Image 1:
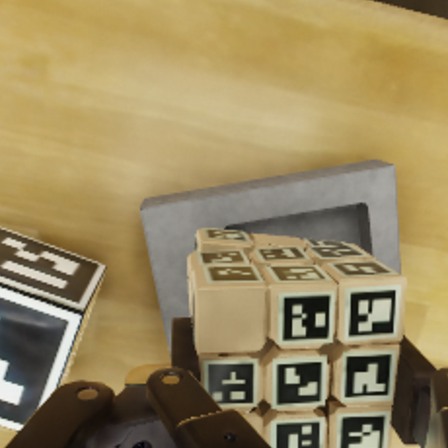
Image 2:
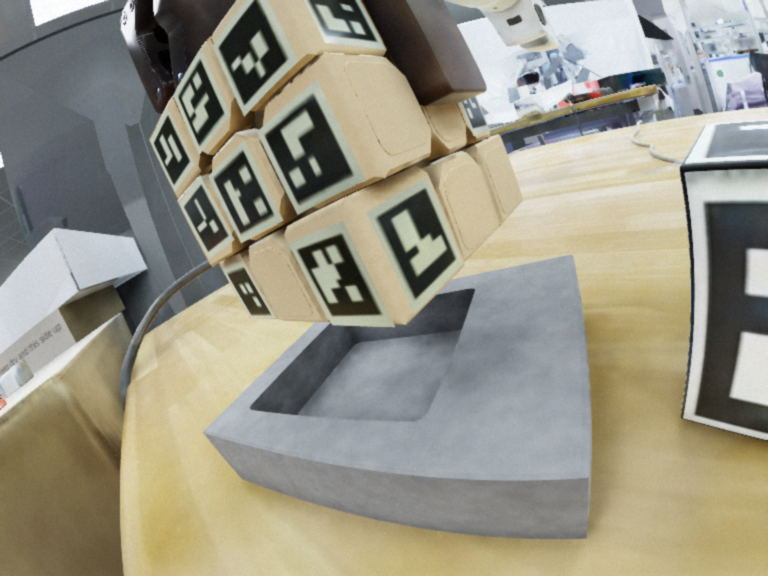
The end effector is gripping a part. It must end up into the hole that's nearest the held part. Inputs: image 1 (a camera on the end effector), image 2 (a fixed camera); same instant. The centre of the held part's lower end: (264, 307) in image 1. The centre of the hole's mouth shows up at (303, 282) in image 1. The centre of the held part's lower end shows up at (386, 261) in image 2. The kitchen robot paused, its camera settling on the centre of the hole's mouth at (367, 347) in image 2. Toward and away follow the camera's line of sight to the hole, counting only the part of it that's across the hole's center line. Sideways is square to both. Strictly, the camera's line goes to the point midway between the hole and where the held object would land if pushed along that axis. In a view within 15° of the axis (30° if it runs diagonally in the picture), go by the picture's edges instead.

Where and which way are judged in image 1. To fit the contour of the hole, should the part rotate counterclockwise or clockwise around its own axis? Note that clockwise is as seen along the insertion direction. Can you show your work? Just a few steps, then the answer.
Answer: Across its leading end, its midline runs from (188, 300) to (338, 313)
Matched to the hole, that would run from (189, 319) to (339, 294)
So it's rolled about 15° clockwise
Final answer: counterclockwise

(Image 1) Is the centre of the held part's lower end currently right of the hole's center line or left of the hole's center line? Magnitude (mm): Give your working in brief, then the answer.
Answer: Leading end at (264, 307), hole at (303, 282)
Gap along the axis ≈ 25.7 mm
Pushed straight in, it lands at (255, 284)
Its miss has a component of 43.3 px left
Scale that way ≈ 2.37 px/mm
Offset = 43.3 / 2.37 = 18.3 mm
Final answer: left, 18.3 mm

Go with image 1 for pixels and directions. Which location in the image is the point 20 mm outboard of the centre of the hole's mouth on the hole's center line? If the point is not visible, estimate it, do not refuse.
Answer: (314, 299)

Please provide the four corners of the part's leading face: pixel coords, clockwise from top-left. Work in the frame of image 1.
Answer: (196, 226), (352, 241), (325, 379), (181, 368)

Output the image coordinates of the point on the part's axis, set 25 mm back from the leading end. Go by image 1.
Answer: (275, 334)

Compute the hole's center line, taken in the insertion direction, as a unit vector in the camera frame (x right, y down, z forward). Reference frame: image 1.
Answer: [-0.04, -0.30, 0.95]

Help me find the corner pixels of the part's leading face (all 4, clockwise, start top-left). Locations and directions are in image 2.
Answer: (247, 322), (378, 234), (531, 200), (407, 332)

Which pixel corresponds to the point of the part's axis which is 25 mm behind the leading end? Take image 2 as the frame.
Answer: (344, 165)

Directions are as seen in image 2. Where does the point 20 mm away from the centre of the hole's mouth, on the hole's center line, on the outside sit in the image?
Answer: (339, 290)

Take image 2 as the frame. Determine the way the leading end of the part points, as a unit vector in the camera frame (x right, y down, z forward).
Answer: [0.39, 0.87, 0.31]

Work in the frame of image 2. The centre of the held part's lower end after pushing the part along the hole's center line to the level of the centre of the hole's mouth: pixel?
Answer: (423, 347)
